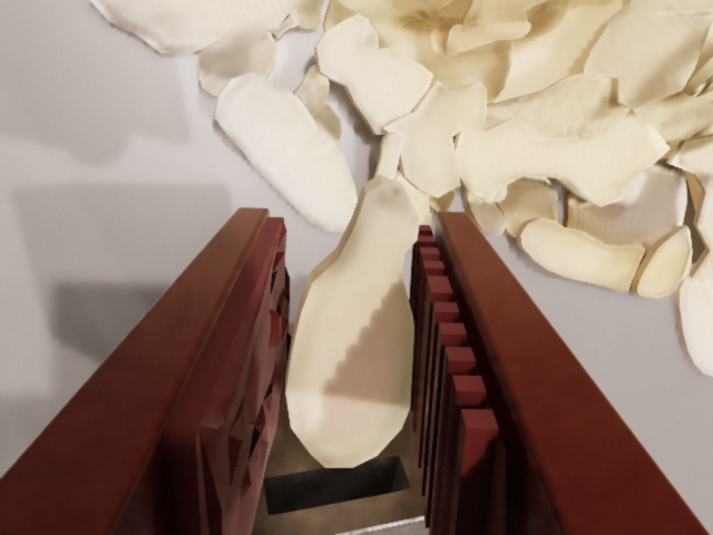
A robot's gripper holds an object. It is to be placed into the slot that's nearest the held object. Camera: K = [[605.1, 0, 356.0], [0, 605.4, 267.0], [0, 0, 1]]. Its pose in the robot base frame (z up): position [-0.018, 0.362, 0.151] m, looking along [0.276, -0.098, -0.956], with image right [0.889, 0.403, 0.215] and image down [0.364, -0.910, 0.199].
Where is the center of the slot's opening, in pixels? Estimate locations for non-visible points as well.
(337, 483)
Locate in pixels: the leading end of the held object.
(341, 461)
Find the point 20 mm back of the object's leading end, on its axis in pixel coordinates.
(365, 308)
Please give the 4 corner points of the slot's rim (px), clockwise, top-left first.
(260, 478), (398, 454), (413, 488), (268, 516)
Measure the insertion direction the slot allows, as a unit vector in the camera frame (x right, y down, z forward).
[-0.12, 0.83, 0.54]
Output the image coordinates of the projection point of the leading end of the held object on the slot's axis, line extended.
(341, 461)
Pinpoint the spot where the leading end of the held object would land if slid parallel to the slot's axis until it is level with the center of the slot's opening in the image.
(337, 483)
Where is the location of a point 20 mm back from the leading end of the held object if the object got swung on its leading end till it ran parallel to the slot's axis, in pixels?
(360, 336)
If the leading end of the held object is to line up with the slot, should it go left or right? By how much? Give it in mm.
0.0 mm
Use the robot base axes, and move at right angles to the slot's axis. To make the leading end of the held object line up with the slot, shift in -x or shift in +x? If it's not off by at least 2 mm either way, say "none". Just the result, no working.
none
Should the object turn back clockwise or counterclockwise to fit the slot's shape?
counterclockwise
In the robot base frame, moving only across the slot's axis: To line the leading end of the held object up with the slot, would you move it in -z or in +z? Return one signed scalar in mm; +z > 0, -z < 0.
0.0
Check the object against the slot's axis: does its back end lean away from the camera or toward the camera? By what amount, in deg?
18 deg away
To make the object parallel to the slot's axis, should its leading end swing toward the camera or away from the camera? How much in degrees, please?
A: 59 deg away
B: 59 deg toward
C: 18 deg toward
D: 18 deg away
D
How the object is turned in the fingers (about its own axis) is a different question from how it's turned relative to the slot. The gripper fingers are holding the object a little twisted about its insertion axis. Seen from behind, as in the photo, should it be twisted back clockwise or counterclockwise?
Clockwise
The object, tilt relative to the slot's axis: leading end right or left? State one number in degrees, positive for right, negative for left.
0
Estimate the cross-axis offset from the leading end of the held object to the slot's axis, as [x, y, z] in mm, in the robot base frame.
[0.0, 0.0, 0.0]
